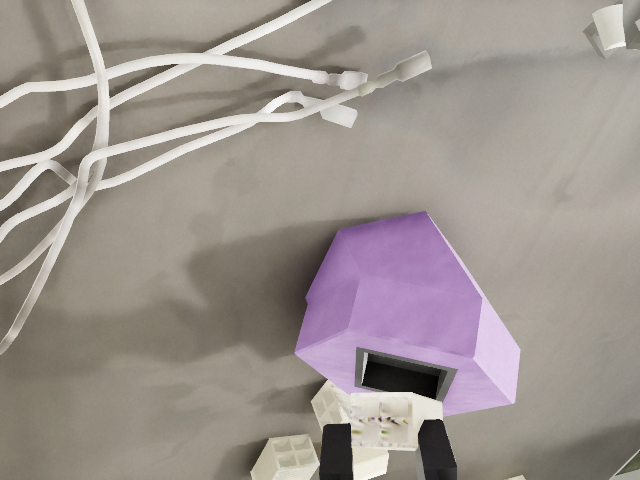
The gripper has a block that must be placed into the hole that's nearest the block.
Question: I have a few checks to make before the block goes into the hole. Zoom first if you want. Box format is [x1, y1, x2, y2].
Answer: [330, 320, 490, 480]
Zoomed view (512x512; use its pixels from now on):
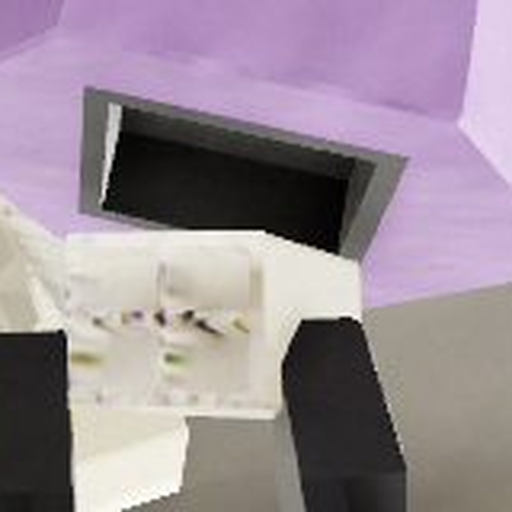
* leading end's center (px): (217, 247)
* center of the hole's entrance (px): (229, 188)
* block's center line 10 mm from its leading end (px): (217, 368)
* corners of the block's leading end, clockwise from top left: (67, 233), (264, 230), (359, 260), (178, 261)
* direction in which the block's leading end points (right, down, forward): [0.04, -0.95, 0.32]
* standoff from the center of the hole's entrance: 0.6 cm
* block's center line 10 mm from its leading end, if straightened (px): (196, 361)
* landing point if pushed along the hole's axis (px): (229, 186)
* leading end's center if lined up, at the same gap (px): (217, 249)
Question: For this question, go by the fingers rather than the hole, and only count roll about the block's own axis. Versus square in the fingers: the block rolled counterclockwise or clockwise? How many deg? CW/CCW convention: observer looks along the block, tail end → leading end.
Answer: 26 degrees counterclockwise
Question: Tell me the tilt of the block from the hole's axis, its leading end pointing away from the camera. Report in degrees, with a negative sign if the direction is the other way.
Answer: -11
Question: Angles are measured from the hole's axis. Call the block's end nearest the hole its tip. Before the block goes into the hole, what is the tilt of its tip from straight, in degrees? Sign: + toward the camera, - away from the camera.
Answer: +11°
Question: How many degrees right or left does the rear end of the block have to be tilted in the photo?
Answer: 11° left.
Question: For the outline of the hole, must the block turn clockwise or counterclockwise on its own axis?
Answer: clockwise
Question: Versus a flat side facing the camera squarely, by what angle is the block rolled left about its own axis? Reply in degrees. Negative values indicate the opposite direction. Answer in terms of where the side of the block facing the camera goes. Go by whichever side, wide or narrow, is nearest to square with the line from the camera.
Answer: +22
